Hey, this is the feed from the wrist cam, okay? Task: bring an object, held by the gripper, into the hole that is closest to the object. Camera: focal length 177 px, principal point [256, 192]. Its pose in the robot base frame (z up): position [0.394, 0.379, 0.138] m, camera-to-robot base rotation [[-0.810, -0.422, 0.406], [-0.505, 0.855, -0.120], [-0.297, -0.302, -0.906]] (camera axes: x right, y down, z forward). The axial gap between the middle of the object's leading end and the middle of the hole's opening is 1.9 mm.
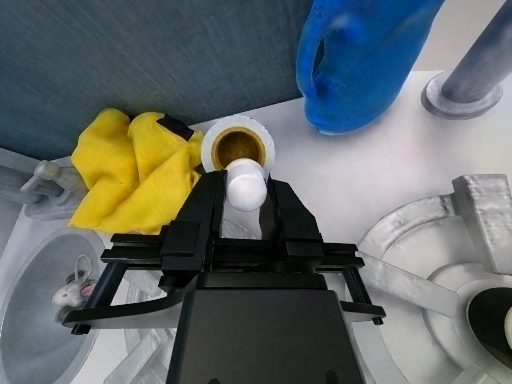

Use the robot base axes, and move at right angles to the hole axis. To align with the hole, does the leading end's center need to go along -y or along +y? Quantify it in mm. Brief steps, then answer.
Move right ≈ -2.8 mm, along [-0.75, -0.54, -0.37]
Move down in the image ≈ -14.0 mm, along [-0.29, 0.79, -0.55]
y: -2.8 × -0.54 + -14.0 × 0.79 = -9.5 mm
So: 9.5 mm -y
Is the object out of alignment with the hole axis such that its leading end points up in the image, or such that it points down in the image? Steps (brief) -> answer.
Leading end at [244, 179]
20 mm back along its center line: [246, 191]
If it were straight, that would be at [245, 187]
The difference has a component of 4.0 px down in the image
At about 1.94 px/mm, that's 4.0 / 1.94 = 2.1 mm
Its back end leans asin(2.1 / 20) = 6° that way, so its leading end points up in the image
So: up
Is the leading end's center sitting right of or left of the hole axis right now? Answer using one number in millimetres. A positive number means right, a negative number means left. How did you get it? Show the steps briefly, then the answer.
Leading end at [244, 179], hole at [238, 155]
Gap along the axis ≈ 1.9 mm
Pushed straight in, it lands at [243, 178]
Its miss has a component of 4.6 px right
Scale that way ≈ 1.67 px/mm
Offset = 4.6 / 1.67 = 2.8 mm
So: 2.8
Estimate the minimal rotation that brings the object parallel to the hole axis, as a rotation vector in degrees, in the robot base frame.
[4, 4, 2]
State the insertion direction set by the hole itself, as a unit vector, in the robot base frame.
[0.59, -0.30, -0.75]
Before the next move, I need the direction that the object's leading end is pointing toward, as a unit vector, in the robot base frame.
[0.63, -0.37, -0.68]
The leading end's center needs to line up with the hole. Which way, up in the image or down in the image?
up
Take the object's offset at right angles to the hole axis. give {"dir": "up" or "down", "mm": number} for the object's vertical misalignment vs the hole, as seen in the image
{"dir": "down", "mm": 14.0}
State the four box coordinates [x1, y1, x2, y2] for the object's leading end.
[222, 158, 264, 198]
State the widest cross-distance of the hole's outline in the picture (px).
48
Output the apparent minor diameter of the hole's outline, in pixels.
46
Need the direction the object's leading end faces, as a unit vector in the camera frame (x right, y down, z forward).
[-0.12, -0.38, 0.92]
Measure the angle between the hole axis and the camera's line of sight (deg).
5
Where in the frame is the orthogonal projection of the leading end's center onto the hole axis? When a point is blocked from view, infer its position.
[238, 155]
